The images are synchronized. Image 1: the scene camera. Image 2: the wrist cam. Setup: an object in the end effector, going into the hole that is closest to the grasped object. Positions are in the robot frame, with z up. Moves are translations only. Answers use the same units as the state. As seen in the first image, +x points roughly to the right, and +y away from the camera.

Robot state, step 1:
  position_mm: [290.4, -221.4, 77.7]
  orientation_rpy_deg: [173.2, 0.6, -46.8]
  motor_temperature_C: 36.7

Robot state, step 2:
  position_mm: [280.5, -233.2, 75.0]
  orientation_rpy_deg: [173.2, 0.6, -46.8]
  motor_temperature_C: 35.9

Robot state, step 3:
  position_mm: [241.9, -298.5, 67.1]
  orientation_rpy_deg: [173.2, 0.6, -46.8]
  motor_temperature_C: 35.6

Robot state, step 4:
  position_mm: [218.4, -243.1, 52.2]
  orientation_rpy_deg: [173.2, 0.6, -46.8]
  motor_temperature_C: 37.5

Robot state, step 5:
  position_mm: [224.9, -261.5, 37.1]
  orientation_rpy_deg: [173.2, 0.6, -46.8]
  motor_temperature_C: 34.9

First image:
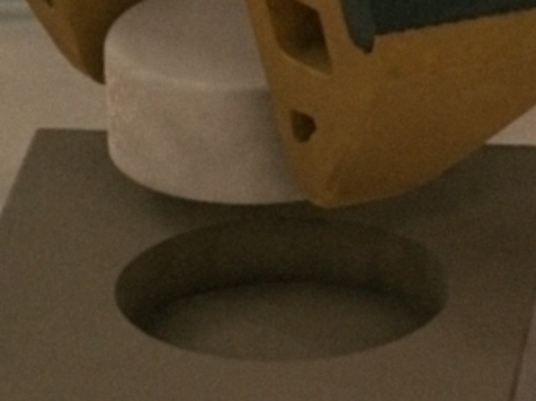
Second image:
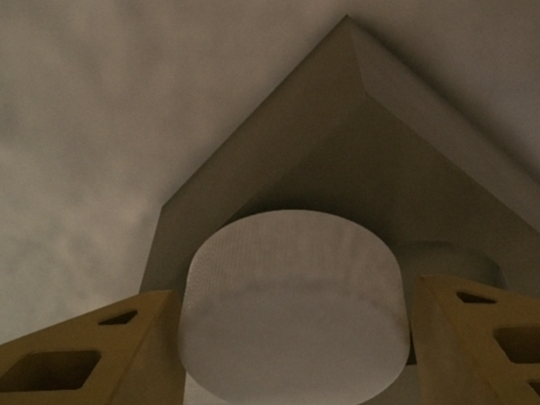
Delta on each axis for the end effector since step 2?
[-55.6, -28.3, -37.9]

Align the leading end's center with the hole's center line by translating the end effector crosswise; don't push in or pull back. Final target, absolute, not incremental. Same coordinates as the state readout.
[229.9, -287.8, 37.1]

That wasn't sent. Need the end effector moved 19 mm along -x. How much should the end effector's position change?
[-19.0, 0.0, 0.0]
